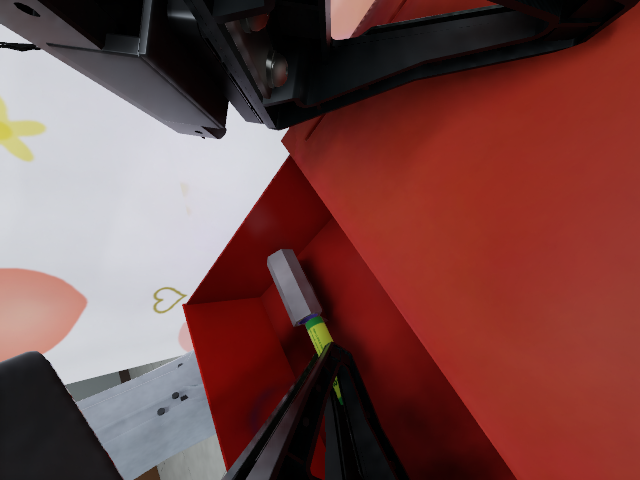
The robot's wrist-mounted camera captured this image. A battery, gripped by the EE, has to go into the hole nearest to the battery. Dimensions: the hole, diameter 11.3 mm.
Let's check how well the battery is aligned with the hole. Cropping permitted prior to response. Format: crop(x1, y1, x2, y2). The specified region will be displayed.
crop(250, 280, 350, 380)
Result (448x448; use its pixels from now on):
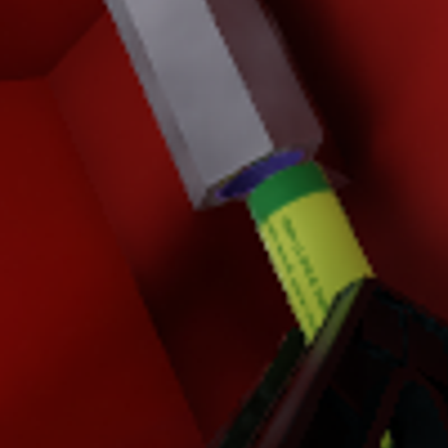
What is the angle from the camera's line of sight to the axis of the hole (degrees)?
78°
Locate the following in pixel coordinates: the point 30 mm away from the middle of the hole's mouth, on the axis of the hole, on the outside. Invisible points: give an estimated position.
[368, 410]
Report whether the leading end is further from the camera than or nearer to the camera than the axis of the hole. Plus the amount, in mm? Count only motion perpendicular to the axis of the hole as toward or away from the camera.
Unclear from this view: probably between 4.0 mm nearer and 7.0 mm further. I'd look again from closer, or from another side.
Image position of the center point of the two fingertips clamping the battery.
[355, 348]
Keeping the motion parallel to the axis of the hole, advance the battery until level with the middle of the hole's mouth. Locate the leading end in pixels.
[274, 164]
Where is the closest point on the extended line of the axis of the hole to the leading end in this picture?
[265, 185]
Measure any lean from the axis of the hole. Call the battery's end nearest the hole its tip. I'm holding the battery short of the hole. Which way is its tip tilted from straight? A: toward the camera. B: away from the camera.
B
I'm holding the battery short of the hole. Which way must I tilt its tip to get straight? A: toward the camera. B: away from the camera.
A
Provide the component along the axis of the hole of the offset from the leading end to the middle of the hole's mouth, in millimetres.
1.5 mm
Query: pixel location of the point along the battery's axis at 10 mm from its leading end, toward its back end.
[313, 248]
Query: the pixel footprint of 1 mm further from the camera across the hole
1.7
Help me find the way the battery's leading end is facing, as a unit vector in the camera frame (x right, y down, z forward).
[-0.43, -0.72, 0.54]
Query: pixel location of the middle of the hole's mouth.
[260, 174]
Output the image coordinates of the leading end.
[279, 175]
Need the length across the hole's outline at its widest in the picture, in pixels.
90 px
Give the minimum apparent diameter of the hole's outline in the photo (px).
20 px
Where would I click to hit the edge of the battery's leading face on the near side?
[274, 162]
